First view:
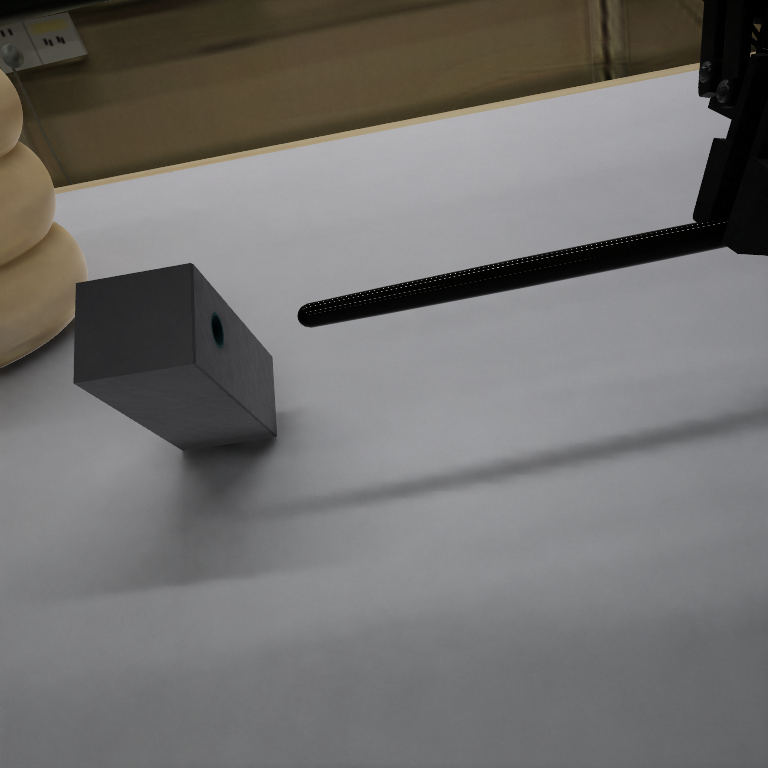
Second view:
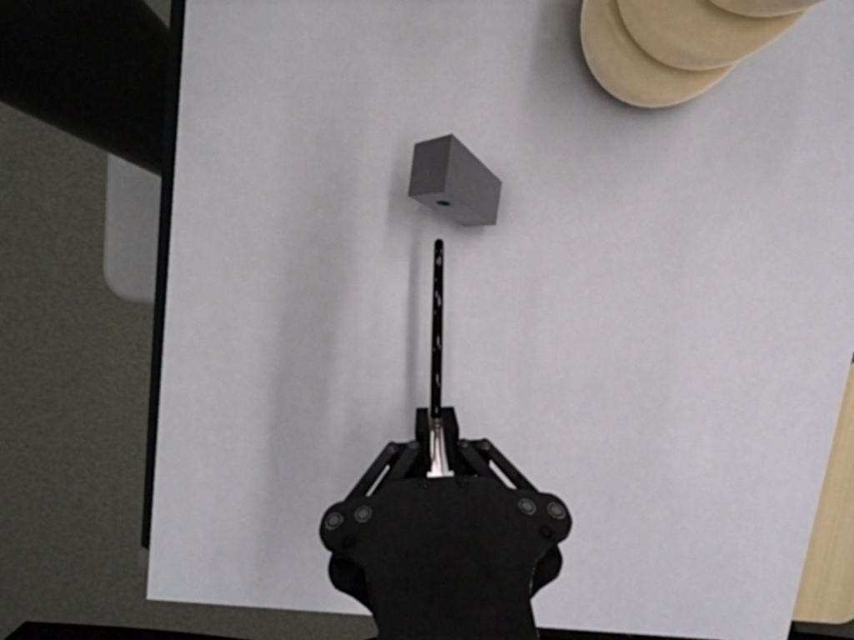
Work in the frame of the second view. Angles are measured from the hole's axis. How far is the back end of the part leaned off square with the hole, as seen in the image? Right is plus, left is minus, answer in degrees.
6.9°
